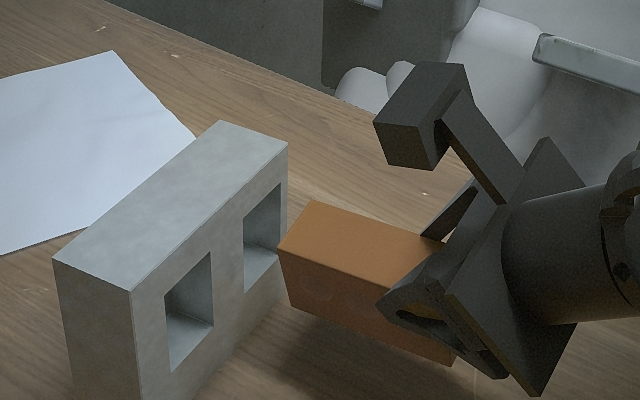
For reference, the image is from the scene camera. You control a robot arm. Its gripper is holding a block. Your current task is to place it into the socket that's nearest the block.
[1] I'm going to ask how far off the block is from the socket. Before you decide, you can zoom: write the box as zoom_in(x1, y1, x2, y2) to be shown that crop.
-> zoom_in(170, 110, 430, 370)
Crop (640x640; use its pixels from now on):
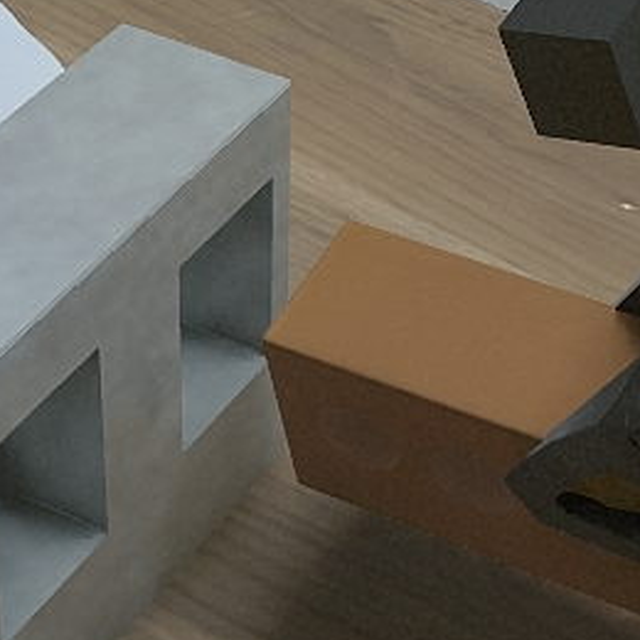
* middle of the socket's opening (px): (227, 315)
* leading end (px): (320, 352)
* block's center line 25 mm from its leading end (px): (417, 386)
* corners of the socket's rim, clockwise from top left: (178, 268), (272, 176), (271, 357), (182, 453)
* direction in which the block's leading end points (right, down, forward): [-0.87, -0.28, 0.41]
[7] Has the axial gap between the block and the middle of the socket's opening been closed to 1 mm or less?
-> no
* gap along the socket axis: 22.2 mm
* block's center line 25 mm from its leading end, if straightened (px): (417, 389)
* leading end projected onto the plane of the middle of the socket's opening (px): (237, 320)
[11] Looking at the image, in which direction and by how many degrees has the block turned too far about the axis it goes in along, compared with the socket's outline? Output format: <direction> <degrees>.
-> counterclockwise 13.6
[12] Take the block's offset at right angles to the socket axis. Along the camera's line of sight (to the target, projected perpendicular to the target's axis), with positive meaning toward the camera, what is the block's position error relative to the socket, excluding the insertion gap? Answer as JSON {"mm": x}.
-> {"mm": -6.0}
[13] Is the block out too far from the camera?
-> Yes
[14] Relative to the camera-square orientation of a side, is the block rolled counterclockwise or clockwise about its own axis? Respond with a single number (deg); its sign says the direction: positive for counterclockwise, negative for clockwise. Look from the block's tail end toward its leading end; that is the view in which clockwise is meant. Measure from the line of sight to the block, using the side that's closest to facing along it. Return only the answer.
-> -33.1
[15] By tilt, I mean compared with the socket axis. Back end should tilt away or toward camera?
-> away
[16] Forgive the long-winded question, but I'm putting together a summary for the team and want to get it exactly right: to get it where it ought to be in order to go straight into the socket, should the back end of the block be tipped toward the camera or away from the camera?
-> Away
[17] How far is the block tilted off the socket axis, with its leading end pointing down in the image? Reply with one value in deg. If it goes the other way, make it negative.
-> +1.5
